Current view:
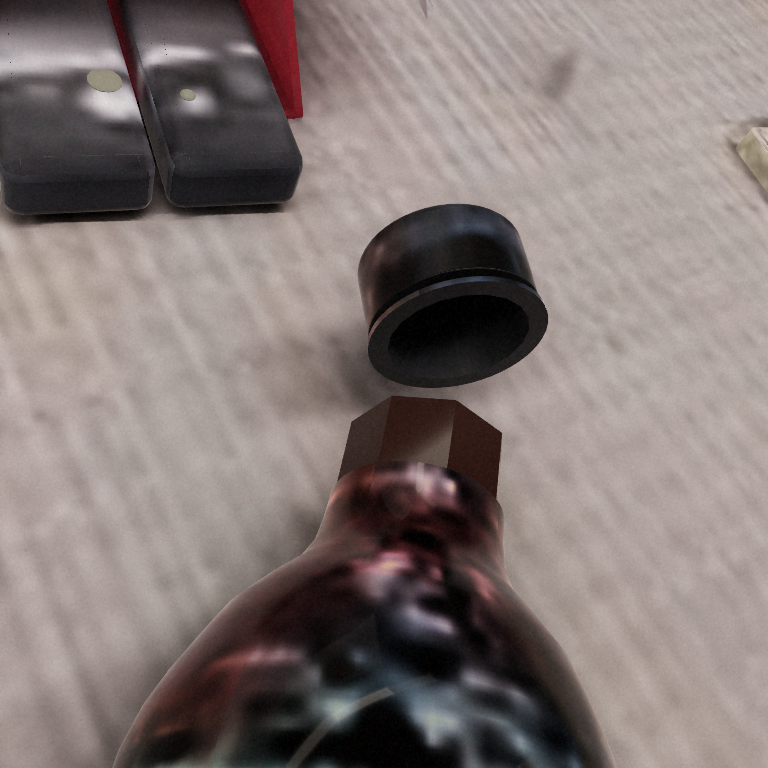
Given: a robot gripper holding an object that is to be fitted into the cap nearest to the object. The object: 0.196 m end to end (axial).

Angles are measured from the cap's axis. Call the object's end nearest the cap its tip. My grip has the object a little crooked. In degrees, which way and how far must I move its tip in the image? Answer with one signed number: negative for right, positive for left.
16°

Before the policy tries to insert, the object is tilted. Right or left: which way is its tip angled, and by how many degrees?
Right, 16 degrees

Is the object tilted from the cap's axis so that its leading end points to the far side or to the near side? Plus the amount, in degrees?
far side, 13°

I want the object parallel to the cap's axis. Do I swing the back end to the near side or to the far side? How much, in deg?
far side, 13°
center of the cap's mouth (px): [458, 339]
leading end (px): [427, 445]
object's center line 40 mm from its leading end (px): [389, 691]
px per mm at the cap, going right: 5.9
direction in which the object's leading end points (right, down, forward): [0.15, -0.74, 0.65]
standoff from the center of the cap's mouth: 1.86 cm
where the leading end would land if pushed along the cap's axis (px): [407, 350]
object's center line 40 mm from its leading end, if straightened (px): [481, 706]
